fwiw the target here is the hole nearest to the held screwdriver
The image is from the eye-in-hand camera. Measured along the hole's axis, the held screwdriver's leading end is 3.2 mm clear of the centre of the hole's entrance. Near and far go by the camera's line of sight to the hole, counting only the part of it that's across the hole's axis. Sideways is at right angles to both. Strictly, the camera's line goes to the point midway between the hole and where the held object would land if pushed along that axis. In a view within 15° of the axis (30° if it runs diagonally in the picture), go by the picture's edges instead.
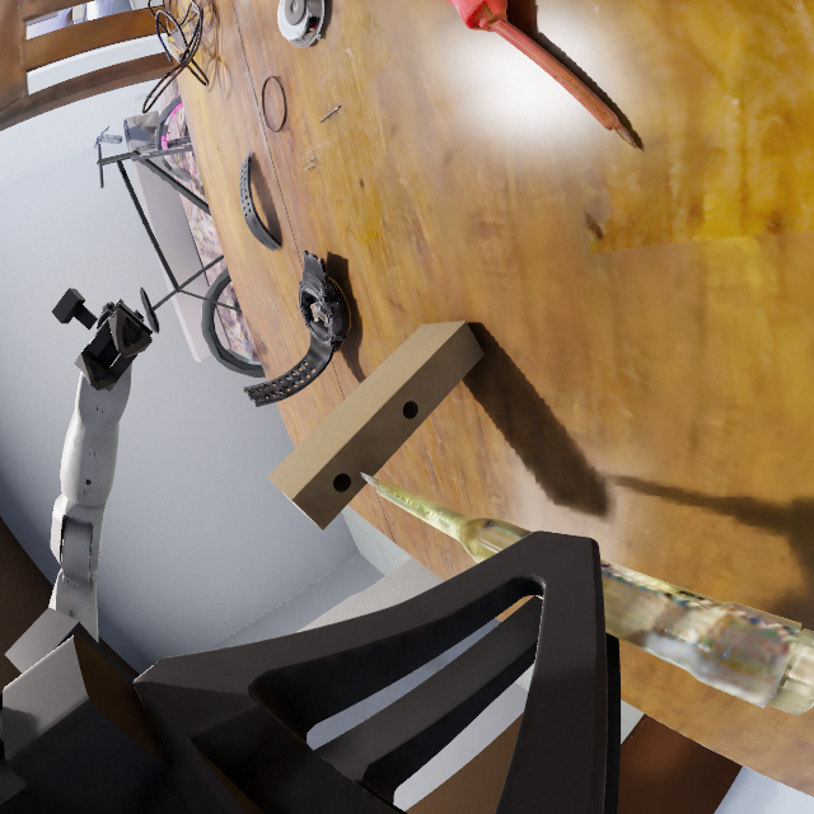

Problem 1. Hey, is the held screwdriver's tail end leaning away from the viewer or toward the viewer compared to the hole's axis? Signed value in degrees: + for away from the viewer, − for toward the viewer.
0
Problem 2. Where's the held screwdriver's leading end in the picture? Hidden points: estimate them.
(362, 475)
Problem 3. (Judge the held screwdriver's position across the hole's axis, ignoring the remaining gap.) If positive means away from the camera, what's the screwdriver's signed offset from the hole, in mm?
+3.9 mm
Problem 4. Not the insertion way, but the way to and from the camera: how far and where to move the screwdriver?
3.9 mm closer to the camera
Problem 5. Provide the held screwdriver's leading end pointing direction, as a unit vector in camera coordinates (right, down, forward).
[-0.55, -0.11, 0.83]
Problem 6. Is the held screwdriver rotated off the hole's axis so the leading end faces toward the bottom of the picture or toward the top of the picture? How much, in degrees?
Up, 1°
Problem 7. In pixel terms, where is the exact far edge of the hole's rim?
(349, 486)
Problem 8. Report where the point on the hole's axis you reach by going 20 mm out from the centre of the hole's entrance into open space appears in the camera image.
(368, 498)
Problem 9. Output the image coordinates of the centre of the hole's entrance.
(342, 482)
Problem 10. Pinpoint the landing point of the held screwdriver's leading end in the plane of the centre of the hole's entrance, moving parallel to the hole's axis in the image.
(357, 473)
